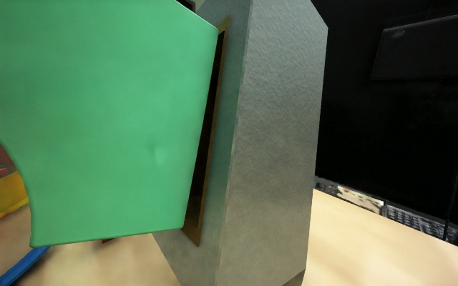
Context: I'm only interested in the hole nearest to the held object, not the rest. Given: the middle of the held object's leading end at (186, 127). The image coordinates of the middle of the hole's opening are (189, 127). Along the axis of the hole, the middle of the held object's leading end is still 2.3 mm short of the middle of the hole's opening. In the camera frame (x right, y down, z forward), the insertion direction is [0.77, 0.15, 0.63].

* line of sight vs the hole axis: 66°
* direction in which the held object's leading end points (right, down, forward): [0.81, 0.17, 0.57]
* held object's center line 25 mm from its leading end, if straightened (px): (121, 112)
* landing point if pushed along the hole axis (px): (190, 128)
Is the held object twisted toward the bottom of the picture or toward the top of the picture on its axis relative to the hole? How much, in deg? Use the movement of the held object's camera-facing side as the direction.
1° down
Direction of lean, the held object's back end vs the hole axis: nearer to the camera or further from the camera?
further
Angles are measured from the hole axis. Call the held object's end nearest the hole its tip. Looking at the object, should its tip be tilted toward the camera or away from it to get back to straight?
away
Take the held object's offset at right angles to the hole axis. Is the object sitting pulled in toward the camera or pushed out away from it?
Pulled in toward the camera, 2 mm.
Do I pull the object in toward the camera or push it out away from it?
Push it out away from the camera, 2 mm.
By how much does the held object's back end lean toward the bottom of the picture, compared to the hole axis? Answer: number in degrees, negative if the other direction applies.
-1
